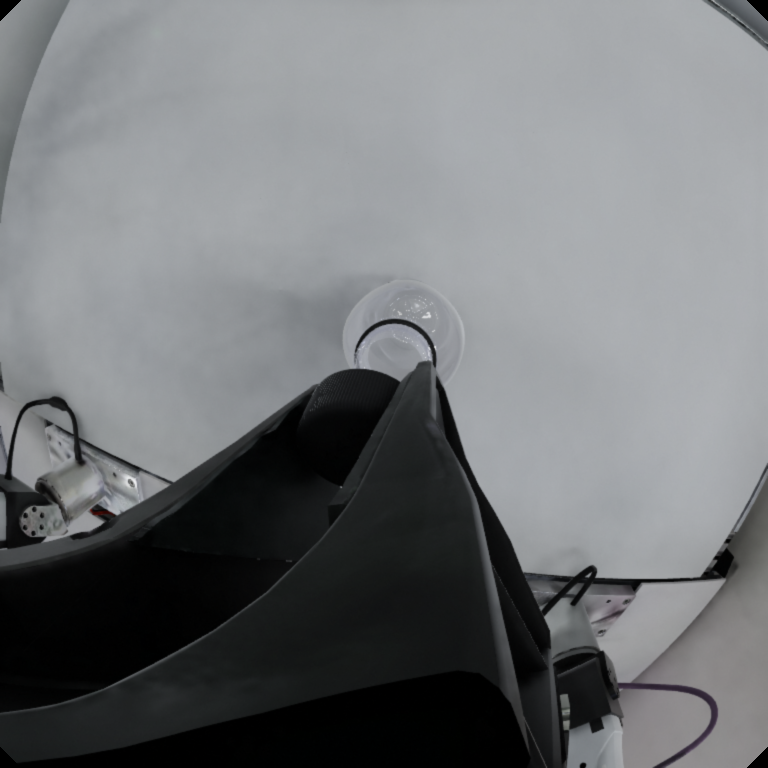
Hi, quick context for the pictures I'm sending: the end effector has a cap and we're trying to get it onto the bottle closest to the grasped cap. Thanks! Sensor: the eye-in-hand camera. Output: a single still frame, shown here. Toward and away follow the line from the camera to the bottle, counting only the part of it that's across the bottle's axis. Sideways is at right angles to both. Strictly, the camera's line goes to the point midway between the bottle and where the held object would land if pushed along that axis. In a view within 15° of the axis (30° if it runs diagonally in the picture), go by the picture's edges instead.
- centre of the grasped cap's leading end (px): (365, 416)
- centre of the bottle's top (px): (391, 369)
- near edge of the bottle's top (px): (405, 335)
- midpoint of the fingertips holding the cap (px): (363, 367)
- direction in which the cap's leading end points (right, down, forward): [0.15, -0.58, 0.80]
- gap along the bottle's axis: 29.5 mm
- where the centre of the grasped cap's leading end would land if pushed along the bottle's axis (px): (380, 384)
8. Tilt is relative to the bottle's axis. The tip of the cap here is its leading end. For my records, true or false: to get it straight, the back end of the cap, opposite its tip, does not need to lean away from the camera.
True
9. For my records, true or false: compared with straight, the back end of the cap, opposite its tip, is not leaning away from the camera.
False
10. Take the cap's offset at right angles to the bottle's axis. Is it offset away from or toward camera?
Away
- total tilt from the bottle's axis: 19°
